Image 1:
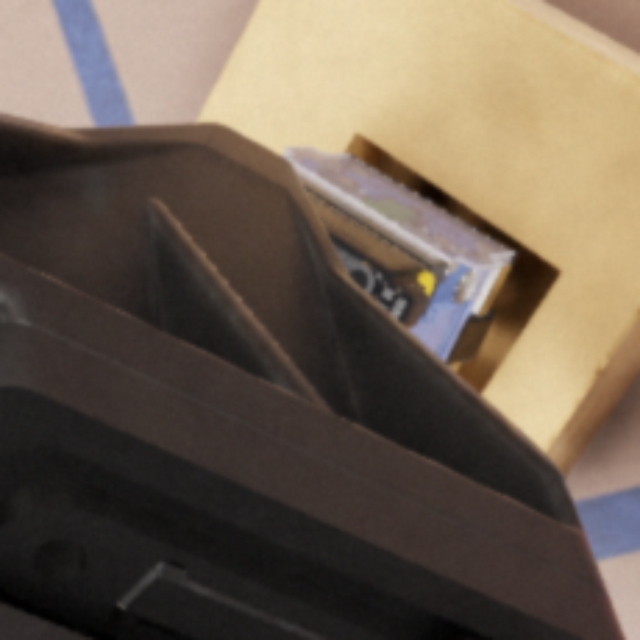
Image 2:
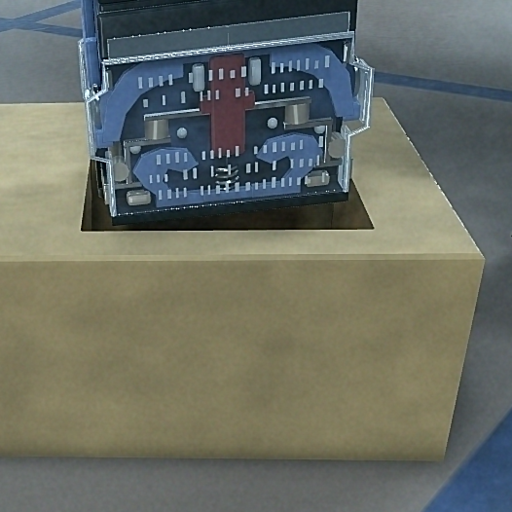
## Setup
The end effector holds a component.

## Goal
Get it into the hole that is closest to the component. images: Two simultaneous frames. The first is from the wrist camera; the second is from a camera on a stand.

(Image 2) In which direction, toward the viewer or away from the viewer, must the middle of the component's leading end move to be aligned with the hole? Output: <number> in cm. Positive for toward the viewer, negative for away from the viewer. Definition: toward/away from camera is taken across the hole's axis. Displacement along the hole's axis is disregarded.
0.0

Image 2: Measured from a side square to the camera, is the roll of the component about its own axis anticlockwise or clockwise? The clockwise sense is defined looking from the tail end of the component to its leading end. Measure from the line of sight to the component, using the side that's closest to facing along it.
Anticlockwise

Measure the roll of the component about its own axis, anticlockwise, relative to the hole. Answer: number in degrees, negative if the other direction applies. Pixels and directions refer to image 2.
+5

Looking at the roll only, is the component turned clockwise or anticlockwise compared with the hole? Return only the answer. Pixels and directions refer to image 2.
Anticlockwise

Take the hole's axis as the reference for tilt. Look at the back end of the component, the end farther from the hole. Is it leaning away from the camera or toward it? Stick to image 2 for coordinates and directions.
Toward it

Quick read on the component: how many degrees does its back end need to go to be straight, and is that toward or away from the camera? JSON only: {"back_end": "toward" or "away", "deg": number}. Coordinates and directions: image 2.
{"back_end": "away", "deg": 2}

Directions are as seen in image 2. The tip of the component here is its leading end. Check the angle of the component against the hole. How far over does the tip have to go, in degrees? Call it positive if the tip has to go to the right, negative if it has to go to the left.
-4°

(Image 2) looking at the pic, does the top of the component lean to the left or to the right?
left

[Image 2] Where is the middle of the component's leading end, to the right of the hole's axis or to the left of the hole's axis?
Left

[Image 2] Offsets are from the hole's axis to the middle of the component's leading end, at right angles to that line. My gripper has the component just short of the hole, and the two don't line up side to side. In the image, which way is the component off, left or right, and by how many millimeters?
Left, 1 mm
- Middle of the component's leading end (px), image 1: (394, 279)
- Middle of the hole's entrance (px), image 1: (403, 280)
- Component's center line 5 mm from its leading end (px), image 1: (378, 281)
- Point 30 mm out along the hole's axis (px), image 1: (315, 297)
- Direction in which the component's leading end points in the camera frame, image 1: [0.66, 0.02, 0.75]
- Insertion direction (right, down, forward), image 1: [0.60, 0.02, 0.80]
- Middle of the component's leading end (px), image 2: (215, 175)
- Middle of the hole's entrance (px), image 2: (219, 188)
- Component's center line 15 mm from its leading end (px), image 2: (213, 69)
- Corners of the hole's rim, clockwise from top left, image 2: (90, 155), (340, 151), (375, 229), (80, 231)
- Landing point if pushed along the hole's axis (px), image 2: (214, 189)
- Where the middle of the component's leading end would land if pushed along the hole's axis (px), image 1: (399, 278)
